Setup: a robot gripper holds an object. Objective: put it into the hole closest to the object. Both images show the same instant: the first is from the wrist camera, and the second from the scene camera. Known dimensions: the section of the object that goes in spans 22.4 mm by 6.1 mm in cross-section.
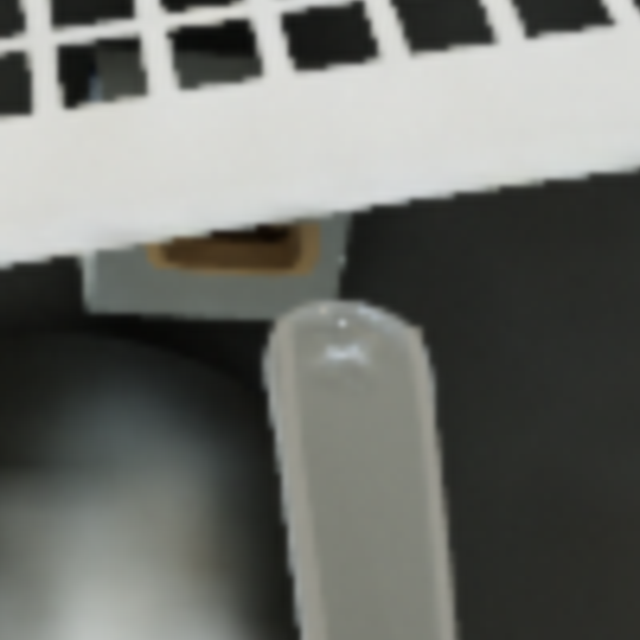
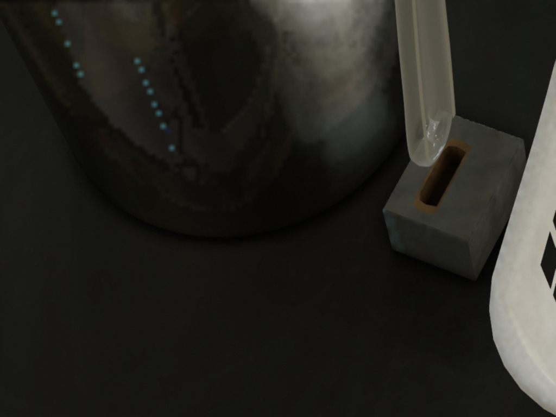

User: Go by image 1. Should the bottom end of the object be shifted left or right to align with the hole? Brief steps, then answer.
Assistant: Leading end at (339, 314), hole at (232, 246)
Gap along the axis ≈ 35.5 mm
Pushed straight in, it lands at (308, 207)
Its miss has a component of 83.6 px right
Scale that way ≈ 6.31 px/mm
Offset = 83.6 / 6.31 = 13.2 mm
Answer: Left

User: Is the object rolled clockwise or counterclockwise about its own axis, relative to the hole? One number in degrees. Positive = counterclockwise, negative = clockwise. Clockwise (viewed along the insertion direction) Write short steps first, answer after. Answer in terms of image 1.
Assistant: Across its leading end, its midline runs from (305, 312) to (374, 316)
Matched to the hole, that would run from (305, 310) to (374, 317)
So it's rolled about 2° counterclockwise
Answer: 2

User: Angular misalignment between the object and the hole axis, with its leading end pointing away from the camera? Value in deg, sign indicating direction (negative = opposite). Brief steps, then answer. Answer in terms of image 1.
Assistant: If it were straight, the object would be seen about 28° from end-on
It's seen about 25° from end-on
Its back end leans 28 - 25 = 3° toward the camera, so its leading end points away from the camera
Answer: 3

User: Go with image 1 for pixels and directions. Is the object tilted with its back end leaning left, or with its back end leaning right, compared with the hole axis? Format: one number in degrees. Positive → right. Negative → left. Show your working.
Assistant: Leading end at (339, 314)
50 mm back along its center line: (361, 486)
If it were straight, that would be at (393, 494)
The difference has a component of 29.0 px left
At about 7.61 px/mm, that's 29.0 / 7.61 = 3.8 mm
Its back end leans asin(3.8 / 50) = 4° that way, so its leading end points right
Answer: -4

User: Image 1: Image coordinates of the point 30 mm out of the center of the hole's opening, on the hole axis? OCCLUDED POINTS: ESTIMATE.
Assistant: (254, 337)

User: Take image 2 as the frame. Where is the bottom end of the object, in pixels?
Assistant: (433, 153)

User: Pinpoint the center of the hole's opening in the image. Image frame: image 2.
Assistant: (441, 175)

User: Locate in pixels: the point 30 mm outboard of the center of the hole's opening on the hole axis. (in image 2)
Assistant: (431, 126)

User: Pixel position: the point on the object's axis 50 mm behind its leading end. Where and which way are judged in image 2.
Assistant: (424, 52)

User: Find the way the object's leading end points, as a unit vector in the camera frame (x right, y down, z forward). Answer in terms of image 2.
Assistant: [0.11, 0.56, 0.82]

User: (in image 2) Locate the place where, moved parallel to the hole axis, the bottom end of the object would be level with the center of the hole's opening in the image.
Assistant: (445, 210)

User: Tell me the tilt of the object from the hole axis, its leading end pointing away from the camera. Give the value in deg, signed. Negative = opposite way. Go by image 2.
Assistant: -4
